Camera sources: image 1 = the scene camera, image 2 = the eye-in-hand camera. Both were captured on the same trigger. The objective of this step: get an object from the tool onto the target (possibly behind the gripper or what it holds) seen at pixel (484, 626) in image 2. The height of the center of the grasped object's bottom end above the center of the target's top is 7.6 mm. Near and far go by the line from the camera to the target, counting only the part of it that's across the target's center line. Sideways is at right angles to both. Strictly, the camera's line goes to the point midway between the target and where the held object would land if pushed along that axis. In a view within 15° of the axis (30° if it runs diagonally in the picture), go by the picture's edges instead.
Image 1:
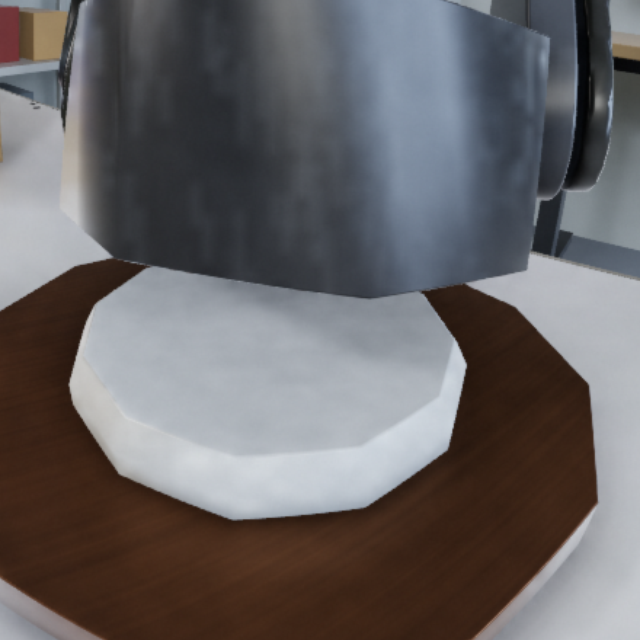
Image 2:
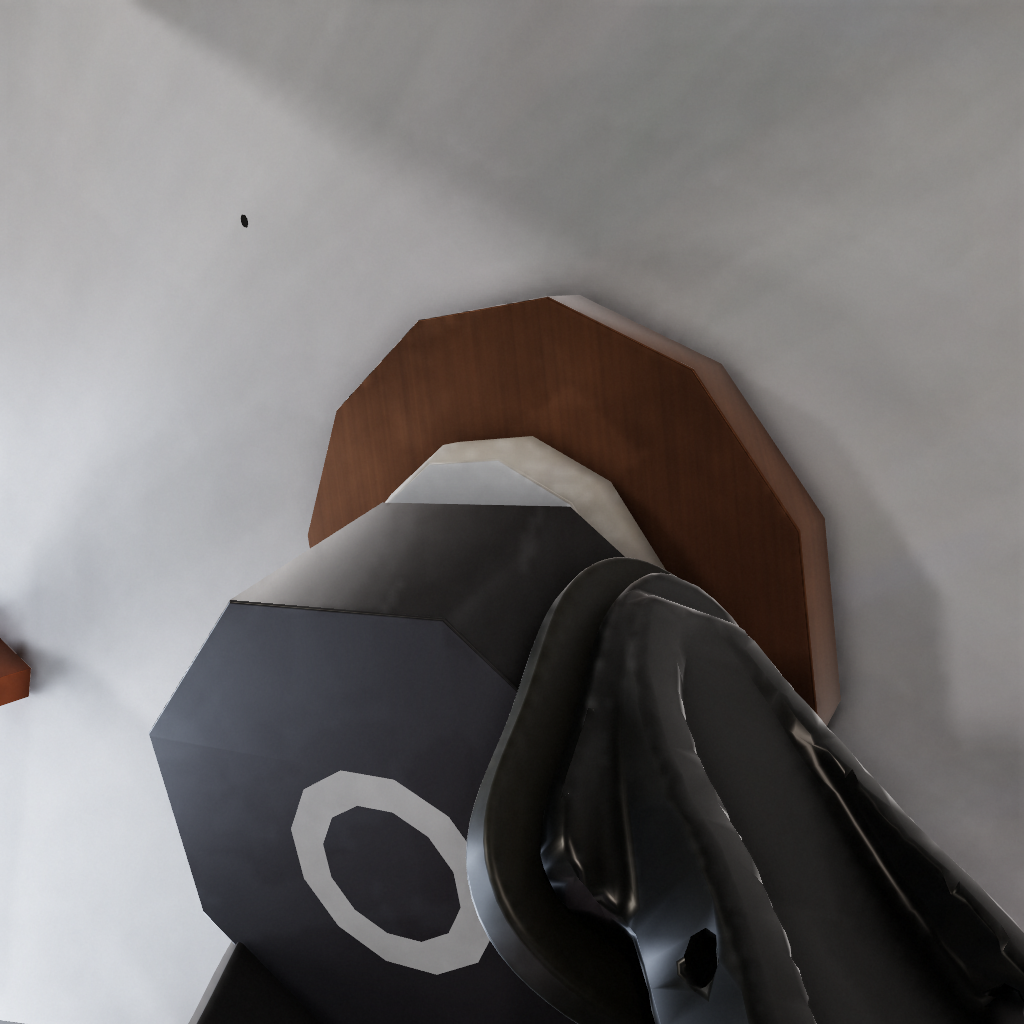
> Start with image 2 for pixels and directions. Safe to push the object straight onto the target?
No. Tilt the object's back end 13° up in the image and 3° away from the camera, pivoting on its leading end. Move the object 13.3 mm up in the image and 3.5 mm away from the camera. Then slide it straight on.

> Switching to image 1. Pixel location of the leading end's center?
(294, 230)

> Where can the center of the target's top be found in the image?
(268, 327)

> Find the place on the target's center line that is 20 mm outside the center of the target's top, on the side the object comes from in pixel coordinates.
(273, 175)

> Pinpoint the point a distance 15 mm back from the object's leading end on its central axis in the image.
(304, 123)

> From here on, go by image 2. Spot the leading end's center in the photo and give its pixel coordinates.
(511, 729)

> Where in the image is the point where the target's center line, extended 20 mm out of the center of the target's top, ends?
(379, 671)

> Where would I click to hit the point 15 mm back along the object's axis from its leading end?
(452, 800)

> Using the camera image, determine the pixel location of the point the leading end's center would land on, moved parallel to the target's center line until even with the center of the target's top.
(547, 708)

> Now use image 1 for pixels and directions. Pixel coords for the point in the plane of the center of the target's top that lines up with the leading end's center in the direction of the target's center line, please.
(292, 277)

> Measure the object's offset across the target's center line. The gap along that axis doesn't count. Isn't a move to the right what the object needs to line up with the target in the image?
No

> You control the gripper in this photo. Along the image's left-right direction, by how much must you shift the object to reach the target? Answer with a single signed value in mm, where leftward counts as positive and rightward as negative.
+2.9 mm
